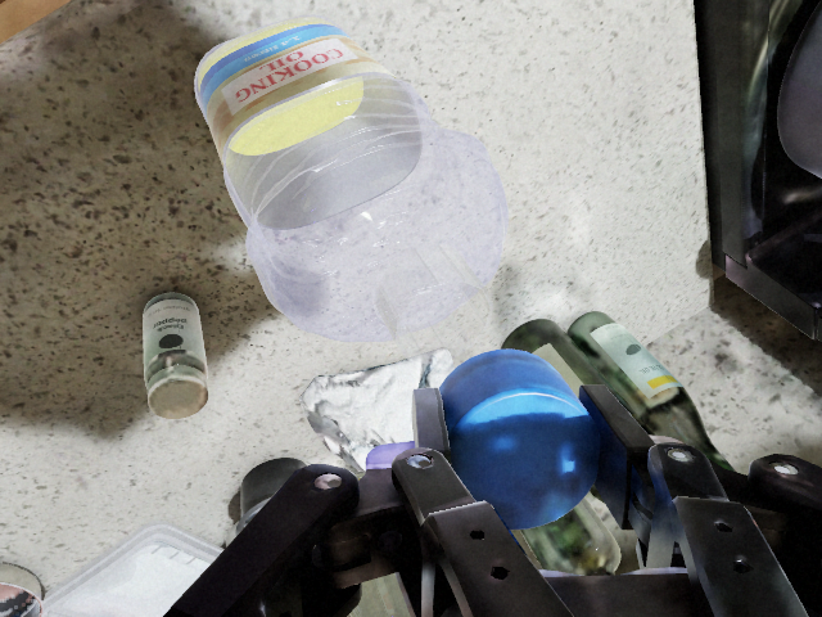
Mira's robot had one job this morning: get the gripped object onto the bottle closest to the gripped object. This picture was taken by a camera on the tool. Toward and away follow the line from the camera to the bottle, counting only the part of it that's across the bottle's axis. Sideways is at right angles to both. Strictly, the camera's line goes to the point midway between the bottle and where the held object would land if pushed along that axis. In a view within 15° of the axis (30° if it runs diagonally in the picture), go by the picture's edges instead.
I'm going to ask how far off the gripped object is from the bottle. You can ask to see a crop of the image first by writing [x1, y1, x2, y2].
[340, 270, 650, 580]
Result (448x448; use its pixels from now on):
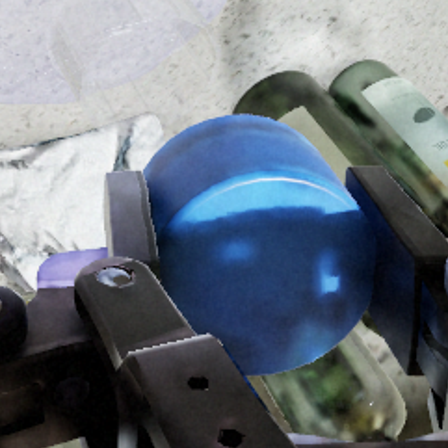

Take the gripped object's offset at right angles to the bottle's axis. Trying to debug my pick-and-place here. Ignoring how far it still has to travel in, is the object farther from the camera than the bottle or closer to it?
Farther

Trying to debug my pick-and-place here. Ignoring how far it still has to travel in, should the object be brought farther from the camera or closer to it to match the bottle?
Closer

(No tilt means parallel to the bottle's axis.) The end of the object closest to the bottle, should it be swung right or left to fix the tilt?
It should be swung left.

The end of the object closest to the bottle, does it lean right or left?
It leans right.

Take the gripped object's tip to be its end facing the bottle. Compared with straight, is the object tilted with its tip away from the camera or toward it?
It's tilted with its tip away from the camera.

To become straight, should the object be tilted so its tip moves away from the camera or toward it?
It should be tilted so its tip moves toward the camera.
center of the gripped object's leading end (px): (231, 206)
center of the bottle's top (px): (151, 77)
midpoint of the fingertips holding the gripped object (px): (240, 210)
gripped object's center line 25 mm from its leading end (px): (261, 276)
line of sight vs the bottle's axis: 46.3°
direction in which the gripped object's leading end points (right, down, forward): [-0.07, -0.33, 0.94]
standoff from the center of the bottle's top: 37.6 mm
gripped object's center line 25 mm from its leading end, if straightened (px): (294, 303)
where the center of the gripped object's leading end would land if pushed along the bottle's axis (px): (157, 92)
